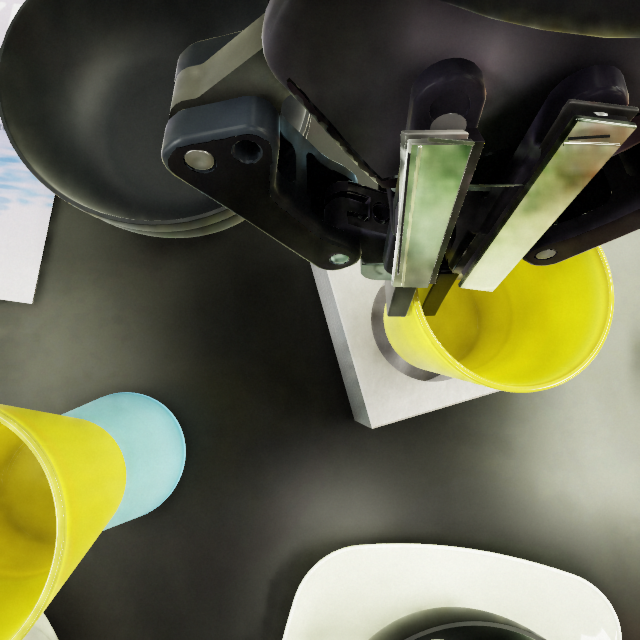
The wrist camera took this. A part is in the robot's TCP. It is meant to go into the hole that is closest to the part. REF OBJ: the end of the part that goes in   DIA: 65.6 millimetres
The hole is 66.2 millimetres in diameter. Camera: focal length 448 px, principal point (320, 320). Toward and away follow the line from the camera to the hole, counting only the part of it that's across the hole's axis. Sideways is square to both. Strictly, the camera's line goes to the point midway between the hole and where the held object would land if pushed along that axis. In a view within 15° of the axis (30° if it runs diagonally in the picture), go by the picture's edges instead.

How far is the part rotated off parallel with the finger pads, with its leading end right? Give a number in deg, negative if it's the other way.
-8
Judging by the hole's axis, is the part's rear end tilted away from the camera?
yes
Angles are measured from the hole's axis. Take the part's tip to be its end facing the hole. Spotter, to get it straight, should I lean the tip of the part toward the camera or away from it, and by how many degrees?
Away from the camera, 3°
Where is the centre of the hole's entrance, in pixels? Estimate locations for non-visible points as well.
(431, 320)
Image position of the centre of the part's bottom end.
(432, 320)
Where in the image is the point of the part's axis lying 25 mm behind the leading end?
(450, 312)
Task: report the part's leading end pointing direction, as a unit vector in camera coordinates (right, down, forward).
[-0.12, 0.17, 0.98]
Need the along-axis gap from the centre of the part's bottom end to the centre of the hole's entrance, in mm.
2.0
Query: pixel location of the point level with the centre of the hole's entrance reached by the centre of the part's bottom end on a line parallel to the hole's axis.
(431, 321)
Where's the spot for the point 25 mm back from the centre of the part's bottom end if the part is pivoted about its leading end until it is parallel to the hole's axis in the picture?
(448, 313)
